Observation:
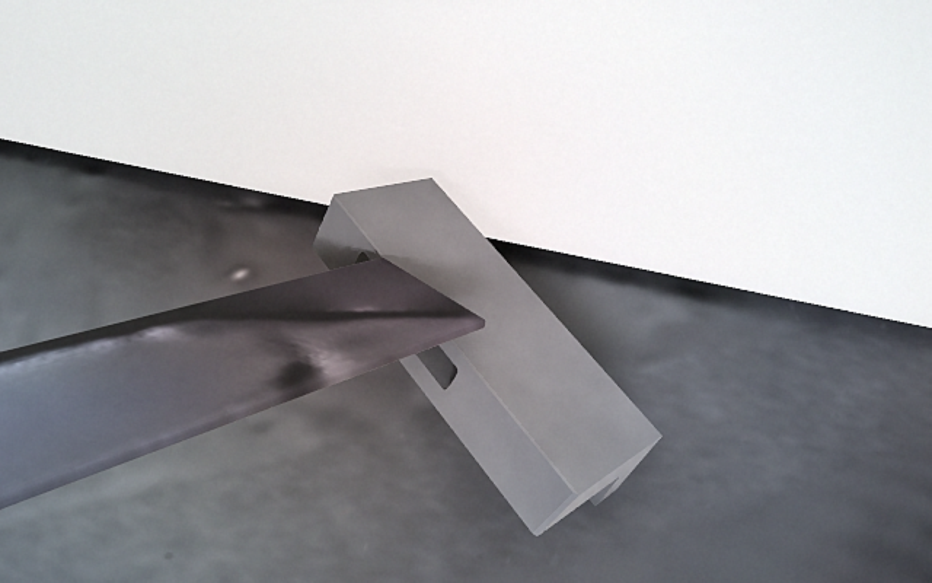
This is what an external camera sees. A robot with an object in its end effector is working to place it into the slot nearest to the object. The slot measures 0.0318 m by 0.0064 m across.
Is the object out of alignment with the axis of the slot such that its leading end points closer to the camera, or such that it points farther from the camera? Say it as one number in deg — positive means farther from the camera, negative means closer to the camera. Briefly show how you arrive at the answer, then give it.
If it were straight, the object would be seen about 48° from end-on
It's seen about 49° from end-on
Its back end leans 49 - 48 = 1° farther from the camera, so its leading end points closer to the camera
So: -1
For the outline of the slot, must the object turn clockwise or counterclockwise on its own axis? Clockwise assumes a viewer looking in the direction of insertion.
Clockwise
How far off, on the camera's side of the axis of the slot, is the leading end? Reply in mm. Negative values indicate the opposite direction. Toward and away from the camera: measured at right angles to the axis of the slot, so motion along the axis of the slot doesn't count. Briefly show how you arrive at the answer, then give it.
Leading end at [431, 290], slot at [402, 318]
Gap along the axis ≈ 1.7 mm
Pushed straight in, it lands at [438, 288]
Its miss has a component of 43.4 px closer to the camera
Scale that way ≈ 3.56 px/mm
Offset = 43.4 / 3.56 = 12.2 mm
So: 12.2
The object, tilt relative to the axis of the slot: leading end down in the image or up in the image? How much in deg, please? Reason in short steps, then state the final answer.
Leading end at [431, 290]
50 mm back along its center line: [160, 372]
If it were straight, that would be at [163, 373]
The difference has a component of 2.0 px up in the image
At about 7.57 px/mm, that's 2.0 / 7.57 = 0.3 mm
Its back end leans asin(0.3 / 50) = 0° that way
So: 0 degrees
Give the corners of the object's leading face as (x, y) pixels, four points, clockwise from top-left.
[384, 256], [485, 318], [483, 327], [383, 265]
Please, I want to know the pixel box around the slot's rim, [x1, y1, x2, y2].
[350, 249, 459, 392]
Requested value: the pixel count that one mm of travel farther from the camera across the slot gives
3.3
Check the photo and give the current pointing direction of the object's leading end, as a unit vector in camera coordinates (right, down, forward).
[0.69, -0.22, 0.69]
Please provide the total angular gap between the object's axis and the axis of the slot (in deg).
1 degree
